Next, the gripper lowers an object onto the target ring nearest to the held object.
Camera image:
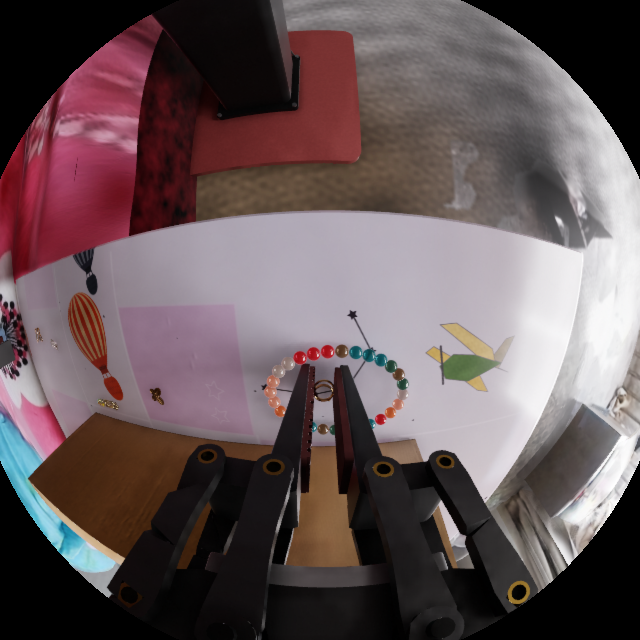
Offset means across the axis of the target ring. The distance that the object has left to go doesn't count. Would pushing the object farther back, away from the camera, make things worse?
No
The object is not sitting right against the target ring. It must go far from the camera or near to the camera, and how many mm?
Far from the camera, by 6.5 mm.
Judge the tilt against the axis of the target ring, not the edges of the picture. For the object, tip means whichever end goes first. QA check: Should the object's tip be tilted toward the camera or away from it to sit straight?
The tip should be tilted 22.1° toward the camera.
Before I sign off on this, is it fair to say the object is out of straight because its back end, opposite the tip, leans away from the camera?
No
